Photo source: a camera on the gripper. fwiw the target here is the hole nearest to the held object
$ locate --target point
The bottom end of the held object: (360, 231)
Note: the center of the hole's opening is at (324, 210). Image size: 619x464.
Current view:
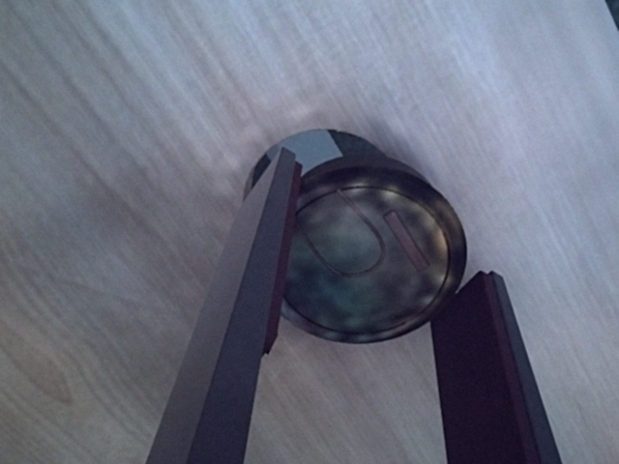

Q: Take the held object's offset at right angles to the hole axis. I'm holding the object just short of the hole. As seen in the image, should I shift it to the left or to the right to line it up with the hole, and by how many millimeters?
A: To the left, 10 mm
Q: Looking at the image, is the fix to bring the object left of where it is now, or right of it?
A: The fix is to bring it left.
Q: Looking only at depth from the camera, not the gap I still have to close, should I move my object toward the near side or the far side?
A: Toward the far side.
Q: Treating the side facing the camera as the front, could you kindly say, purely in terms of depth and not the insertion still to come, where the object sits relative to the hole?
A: In front of it
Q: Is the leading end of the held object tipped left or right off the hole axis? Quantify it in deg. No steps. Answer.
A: 3° left
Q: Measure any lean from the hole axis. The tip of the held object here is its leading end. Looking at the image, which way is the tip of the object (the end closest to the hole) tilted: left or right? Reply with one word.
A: left
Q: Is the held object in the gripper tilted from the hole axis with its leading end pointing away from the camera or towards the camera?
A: Towards
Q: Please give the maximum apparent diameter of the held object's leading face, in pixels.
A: 170
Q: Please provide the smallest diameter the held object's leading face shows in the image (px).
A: 145
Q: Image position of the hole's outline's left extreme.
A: (242, 205)
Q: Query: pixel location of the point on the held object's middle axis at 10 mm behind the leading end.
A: (362, 252)
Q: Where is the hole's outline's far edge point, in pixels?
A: (321, 283)
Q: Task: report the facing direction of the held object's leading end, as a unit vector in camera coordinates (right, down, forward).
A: [0.01, -0.51, 0.86]
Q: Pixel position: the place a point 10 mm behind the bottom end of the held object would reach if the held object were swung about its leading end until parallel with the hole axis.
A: (360, 247)
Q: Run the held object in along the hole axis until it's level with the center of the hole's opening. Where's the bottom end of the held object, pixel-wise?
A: (360, 209)
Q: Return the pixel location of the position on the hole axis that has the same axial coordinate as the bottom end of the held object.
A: (321, 232)
